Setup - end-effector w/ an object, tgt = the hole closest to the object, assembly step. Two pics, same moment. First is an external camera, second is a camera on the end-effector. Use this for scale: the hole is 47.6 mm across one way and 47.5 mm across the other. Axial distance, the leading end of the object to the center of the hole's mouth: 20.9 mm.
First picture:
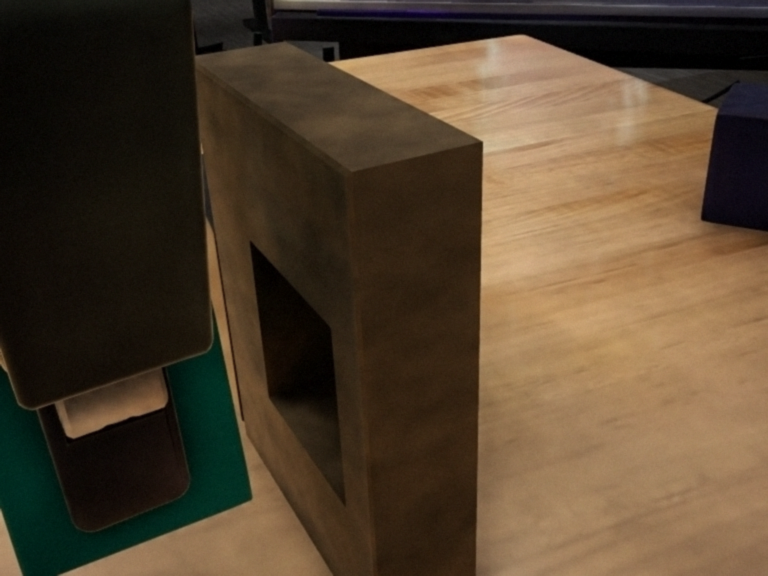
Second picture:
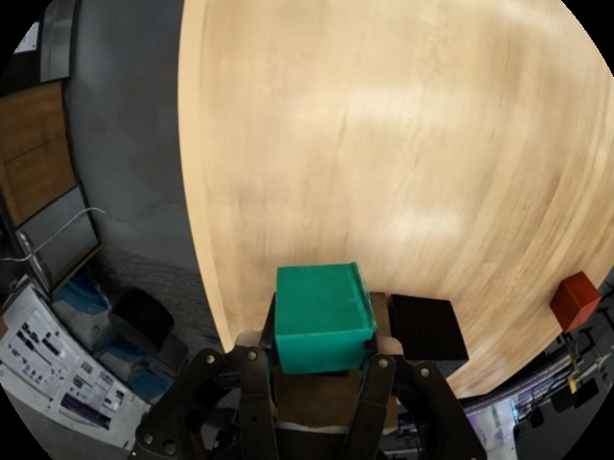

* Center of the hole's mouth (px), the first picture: (295, 368)
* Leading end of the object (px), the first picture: (201, 365)
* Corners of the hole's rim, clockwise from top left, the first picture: (247, 237), (330, 327), (346, 509), (269, 398)
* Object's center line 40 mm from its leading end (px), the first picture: (6, 425)
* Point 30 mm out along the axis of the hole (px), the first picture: (166, 409)
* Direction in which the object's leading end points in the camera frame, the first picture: [0.88, -0.26, 0.40]
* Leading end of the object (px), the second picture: (319, 340)
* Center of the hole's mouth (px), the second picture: (318, 345)
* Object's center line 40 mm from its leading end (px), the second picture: (321, 300)
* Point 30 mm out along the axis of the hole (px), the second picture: (320, 321)
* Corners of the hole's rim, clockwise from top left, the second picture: (291, 315), (351, 321), (350, 377), (279, 370)
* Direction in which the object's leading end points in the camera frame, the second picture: [0.00, 0.84, 0.54]
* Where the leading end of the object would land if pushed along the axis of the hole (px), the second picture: (317, 355)
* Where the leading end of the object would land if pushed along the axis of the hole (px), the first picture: (291, 337)
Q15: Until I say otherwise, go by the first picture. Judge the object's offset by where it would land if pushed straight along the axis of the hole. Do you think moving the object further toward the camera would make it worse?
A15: Yes
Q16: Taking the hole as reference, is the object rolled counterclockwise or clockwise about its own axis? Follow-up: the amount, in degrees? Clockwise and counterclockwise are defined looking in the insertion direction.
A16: Counterclockwise, 10.9 deg
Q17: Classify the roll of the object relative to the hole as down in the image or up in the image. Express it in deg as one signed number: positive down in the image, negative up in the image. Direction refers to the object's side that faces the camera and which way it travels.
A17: -10.9
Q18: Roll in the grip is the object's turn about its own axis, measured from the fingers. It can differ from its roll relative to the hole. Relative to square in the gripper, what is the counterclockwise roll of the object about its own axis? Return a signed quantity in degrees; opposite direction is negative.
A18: 9.2
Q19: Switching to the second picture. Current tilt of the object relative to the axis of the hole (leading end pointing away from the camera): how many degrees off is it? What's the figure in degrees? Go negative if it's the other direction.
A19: 0.4
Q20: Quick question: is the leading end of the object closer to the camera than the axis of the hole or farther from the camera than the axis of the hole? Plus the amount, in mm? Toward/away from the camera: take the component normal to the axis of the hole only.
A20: Closer, 8 mm
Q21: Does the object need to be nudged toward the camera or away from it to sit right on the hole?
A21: Away from it
